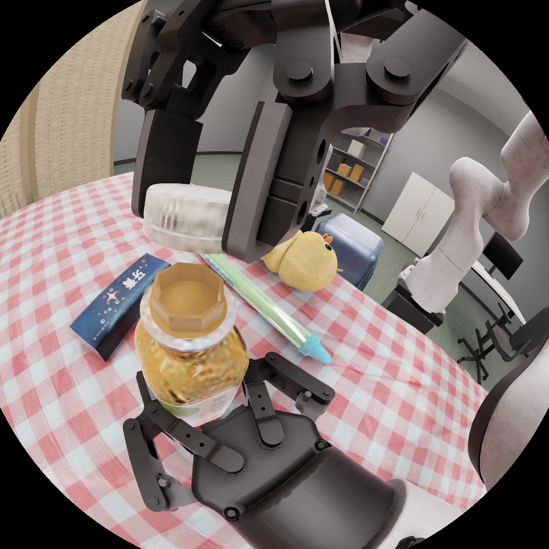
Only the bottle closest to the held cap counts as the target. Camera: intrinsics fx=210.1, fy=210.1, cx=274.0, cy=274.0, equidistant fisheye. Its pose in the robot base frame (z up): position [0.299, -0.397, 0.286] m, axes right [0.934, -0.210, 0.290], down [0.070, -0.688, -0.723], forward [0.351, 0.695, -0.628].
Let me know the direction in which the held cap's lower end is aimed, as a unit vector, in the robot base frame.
[-0.04, -0.26, -0.96]
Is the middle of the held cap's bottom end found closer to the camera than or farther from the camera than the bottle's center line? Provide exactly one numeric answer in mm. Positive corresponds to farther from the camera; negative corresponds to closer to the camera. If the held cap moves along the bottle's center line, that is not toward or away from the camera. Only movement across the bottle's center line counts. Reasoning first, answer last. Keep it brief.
Lower end at (197, 232), bottle at (188, 287)
Gap along the axis ≈ 23.2 mm
Pushed straight on, it lands at (194, 282)
Its miss has a component of 4.8 px farther from the camera
Scale that way ≈ 1.88 px/mm
Offset = 4.8 / 1.88 = 2.6 mm
Final answer: 2.6
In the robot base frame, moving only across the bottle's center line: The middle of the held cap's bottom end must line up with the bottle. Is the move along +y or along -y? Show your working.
Move right ≈ -2.4 mm, along [1.00, 0.05, 0.00]
Move farther from the camera ≈ -2.6 mm, along [-0.05, 1.00, 0.00]
y: -2.4 × 0.05 + -2.6 × 1.0 = -2.7 mm
Final answer: -y
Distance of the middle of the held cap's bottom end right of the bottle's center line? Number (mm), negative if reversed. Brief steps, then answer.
Lower end at (197, 232), bottle at (188, 287)
Gap along the axis ≈ 23.2 mm
Pushed straight on, it lands at (194, 282)
Its miss has a component of 6.0 px right
Scale that way ≈ 2.53 px/mm
Offset = 6.0 / 2.53 = 2.4 mm
Final answer: 2.4
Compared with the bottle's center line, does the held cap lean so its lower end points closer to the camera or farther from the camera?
Closer
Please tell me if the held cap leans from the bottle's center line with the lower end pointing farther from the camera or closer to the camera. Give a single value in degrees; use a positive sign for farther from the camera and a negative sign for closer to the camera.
-15
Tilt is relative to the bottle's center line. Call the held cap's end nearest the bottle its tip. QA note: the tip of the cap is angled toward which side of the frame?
Left
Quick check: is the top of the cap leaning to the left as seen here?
No.
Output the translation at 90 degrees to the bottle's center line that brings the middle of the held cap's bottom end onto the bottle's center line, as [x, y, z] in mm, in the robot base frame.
[-2.2, -2.7, 0.0]
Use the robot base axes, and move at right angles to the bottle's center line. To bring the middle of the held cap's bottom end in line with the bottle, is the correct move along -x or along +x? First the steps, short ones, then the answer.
Move right ≈ -2.4 mm, along [1.00, 0.05, 0.00]
Move farther from the camera ≈ -2.6 mm, along [-0.05, 1.00, 0.00]
x: -2.4 × 1.0 + -2.6 × -0.05 = -2.3 mm
Final answer: -x
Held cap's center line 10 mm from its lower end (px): (202, 201)
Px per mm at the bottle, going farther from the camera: 1.9
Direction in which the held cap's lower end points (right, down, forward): [-0.26, 0.87, 0.41]
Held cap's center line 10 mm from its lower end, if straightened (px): (200, 204)
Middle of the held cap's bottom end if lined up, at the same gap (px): (189, 235)
